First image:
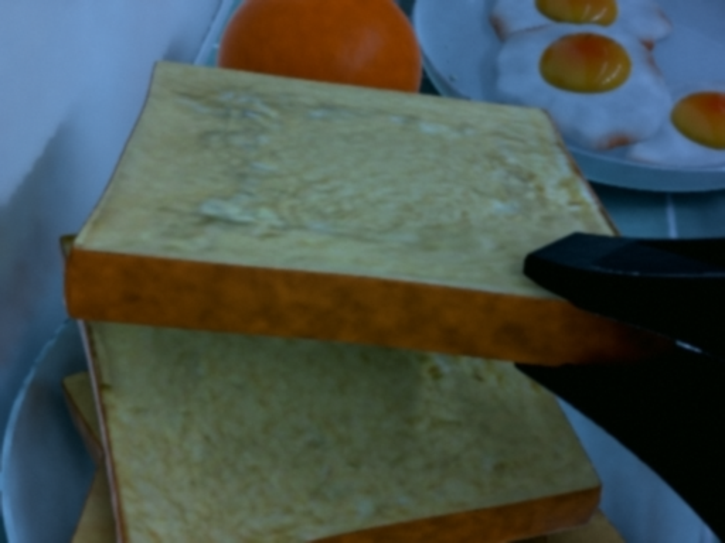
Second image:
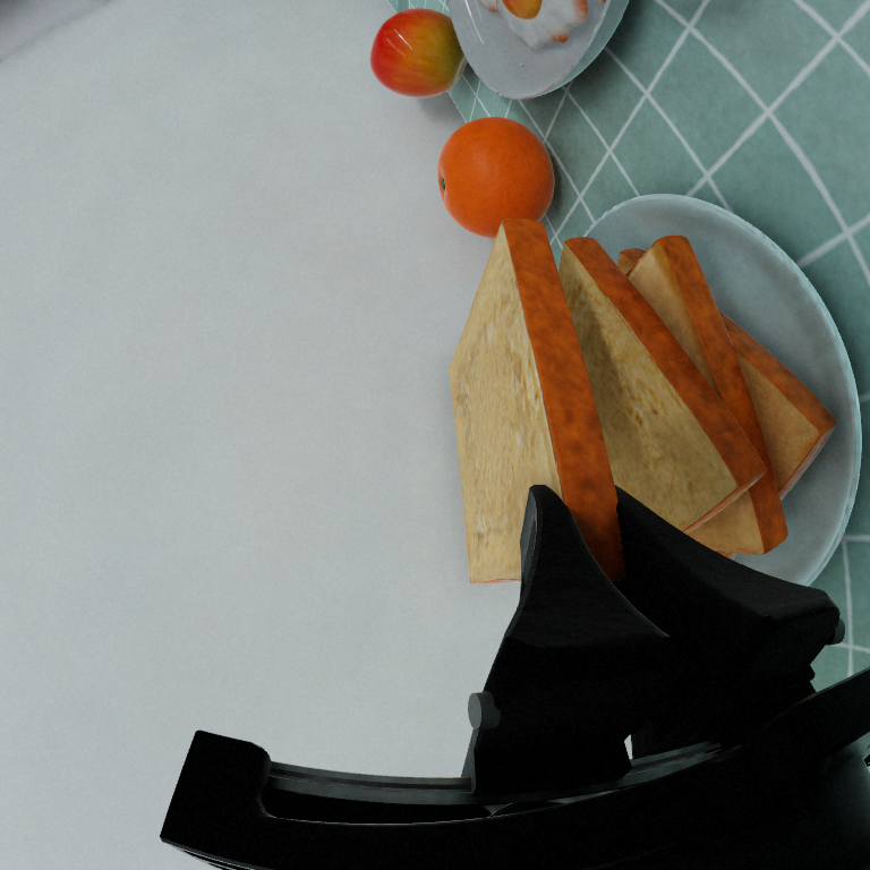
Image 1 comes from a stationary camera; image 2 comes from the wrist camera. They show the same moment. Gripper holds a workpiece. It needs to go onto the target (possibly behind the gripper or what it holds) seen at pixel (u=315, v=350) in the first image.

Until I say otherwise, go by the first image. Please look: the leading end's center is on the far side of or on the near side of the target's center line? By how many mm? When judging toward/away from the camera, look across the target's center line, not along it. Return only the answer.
Far side, 9.3 mm

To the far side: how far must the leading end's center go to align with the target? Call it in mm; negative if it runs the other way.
-9.3

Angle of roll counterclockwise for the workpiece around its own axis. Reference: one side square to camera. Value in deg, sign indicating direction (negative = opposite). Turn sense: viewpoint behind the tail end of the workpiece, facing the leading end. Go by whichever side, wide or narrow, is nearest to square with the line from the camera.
7

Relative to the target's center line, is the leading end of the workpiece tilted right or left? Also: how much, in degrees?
Left, 3°

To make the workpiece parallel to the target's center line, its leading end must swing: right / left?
Right

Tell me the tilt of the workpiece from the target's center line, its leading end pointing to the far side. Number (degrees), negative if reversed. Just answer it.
-14

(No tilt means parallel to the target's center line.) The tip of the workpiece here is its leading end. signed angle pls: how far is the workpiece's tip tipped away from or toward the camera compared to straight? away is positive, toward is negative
-14°

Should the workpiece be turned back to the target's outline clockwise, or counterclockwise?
counterclockwise

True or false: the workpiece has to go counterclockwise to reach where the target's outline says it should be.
True.

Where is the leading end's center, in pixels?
[359, 222]

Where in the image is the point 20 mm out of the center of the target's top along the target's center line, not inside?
[320, 292]

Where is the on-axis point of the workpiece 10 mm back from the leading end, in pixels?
[365, 184]

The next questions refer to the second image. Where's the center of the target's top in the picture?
[599, 433]

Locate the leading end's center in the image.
[524, 431]

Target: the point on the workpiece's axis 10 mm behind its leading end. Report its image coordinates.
[499, 432]

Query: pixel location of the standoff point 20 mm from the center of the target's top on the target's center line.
[559, 447]

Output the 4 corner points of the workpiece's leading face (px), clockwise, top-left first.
[547, 213], [633, 575], [499, 580], [473, 368]

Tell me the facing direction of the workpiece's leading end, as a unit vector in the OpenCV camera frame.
[0.99, -0.04, 0.16]

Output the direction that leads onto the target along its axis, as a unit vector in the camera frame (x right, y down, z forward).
[0.95, -0.28, 0.16]

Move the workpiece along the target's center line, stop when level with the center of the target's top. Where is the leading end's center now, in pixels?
[598, 407]

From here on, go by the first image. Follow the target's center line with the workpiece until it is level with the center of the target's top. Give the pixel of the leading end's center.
[347, 327]
